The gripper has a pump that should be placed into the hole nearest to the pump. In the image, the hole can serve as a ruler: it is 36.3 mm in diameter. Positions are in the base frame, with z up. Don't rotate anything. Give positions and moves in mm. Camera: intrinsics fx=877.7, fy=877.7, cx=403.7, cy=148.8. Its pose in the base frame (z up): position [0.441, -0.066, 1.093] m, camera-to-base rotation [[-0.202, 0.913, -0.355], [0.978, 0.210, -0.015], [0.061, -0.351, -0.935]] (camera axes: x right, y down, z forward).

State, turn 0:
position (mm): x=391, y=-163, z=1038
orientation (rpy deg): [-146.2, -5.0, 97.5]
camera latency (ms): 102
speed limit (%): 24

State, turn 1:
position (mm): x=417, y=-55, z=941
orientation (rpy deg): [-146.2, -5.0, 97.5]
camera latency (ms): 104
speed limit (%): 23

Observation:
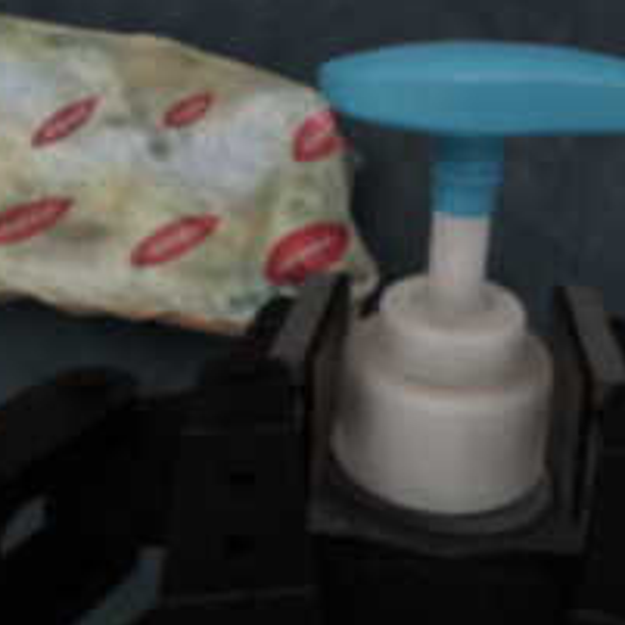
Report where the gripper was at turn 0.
x=391, y=-163, z=1038

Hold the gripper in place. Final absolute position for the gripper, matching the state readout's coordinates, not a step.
x=417, y=-55, z=941
